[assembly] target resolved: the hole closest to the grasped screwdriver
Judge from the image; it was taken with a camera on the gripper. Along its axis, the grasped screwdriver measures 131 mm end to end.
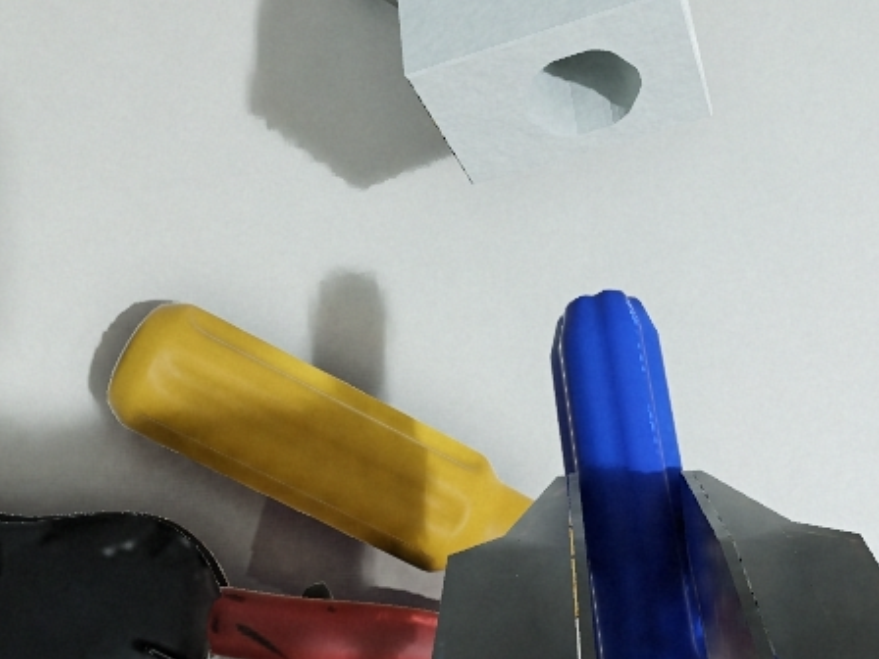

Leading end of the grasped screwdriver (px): [598, 306]
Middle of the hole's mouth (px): [582, 94]
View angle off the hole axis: 50°
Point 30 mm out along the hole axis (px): [611, 271]
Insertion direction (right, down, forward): [-0.11, -0.91, 0.40]
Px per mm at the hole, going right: 7.0
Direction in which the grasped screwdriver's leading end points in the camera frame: [-0.11, -0.91, 0.39]
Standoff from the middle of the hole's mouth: 36.1 mm
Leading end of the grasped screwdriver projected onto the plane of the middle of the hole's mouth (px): [564, 88]
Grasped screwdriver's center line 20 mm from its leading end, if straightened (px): [620, 446]
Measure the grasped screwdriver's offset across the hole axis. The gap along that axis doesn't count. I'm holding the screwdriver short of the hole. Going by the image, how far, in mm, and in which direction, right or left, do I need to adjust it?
2.4 mm, right
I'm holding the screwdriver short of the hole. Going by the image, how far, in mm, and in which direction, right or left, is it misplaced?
2.4 mm, left
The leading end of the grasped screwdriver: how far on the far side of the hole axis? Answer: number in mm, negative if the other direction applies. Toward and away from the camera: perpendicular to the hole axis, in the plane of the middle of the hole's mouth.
-2.1
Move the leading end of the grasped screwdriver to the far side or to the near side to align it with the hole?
Far side
